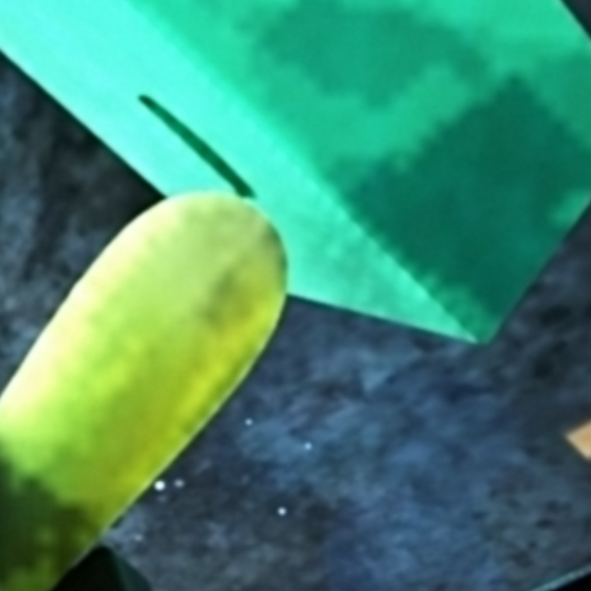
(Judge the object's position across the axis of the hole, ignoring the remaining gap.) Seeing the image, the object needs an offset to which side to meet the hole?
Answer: The left
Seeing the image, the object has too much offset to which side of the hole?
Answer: The right
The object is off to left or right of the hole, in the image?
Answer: Right
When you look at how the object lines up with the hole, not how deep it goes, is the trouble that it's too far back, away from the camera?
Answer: No
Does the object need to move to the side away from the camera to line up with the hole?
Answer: Yes
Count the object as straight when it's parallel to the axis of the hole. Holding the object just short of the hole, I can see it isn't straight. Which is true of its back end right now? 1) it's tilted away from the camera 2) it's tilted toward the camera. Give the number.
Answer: 2
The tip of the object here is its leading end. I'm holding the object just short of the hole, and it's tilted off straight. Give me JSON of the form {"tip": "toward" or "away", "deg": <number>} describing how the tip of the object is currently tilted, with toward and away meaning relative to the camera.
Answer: {"tip": "away", "deg": 6}
